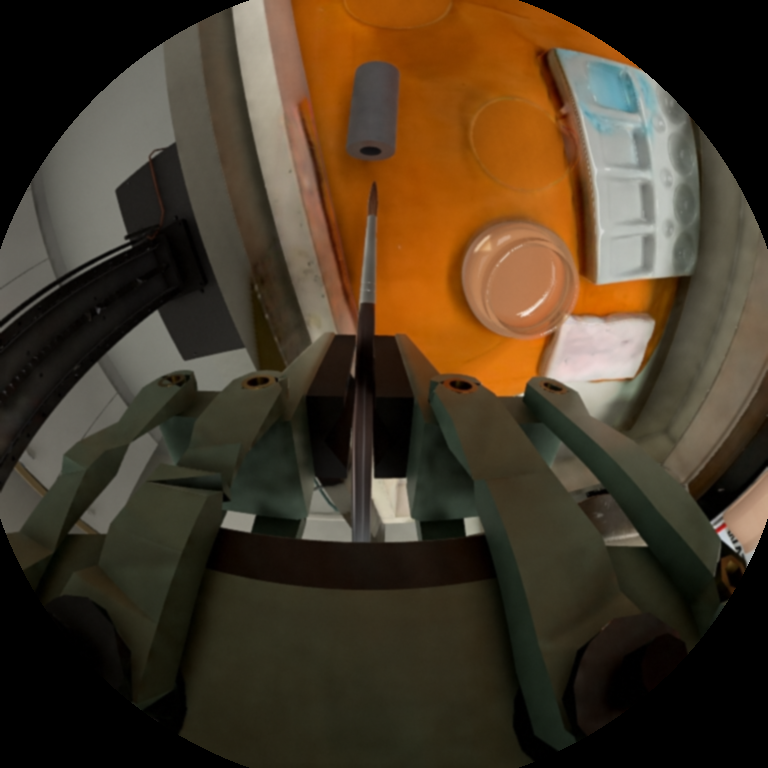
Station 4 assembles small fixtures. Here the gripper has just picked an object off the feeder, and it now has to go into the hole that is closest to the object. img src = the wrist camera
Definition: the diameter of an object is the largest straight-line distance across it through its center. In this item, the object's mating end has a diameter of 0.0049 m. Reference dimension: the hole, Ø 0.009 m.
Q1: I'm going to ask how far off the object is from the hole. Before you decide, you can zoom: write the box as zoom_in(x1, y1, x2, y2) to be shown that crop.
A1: zoom_in(300, 130, 450, 280)
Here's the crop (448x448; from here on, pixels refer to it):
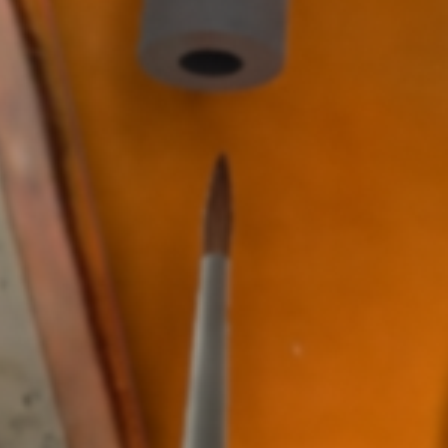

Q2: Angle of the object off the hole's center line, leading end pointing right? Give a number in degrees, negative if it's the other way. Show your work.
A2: Leading end at (222, 152)
30 mm back along its center line: (211, 335)
If it were straight, that would be at (211, 348)
The difference has a component of 1.2 px left
At about 7.51 px/mm, that's 1.2 / 7.51 = 0.2 mm
Its rear end leans asin(0.2 / 30) = 0° that way
So: 0

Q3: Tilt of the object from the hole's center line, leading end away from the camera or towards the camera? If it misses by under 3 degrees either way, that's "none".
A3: away

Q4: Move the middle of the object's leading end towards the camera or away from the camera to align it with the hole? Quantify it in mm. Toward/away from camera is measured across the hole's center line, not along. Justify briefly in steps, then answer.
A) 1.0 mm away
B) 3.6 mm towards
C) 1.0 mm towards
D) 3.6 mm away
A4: Leading end at (222, 152), hole at (210, 63)
Gap along the axis ≈ 13.2 mm
Pushed straight in, it lands at (228, 74)
Its miss has a component of 10.7 px away from the camera
Scale that way ≈ 2.95 px/mm
Offset = 10.7 / 2.95 = 3.6 mm
So: B
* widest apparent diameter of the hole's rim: 65 px
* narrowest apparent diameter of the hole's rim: 27 px
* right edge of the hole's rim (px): (243, 65)
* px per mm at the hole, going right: 7.3
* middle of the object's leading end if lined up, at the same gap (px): (205, 142)
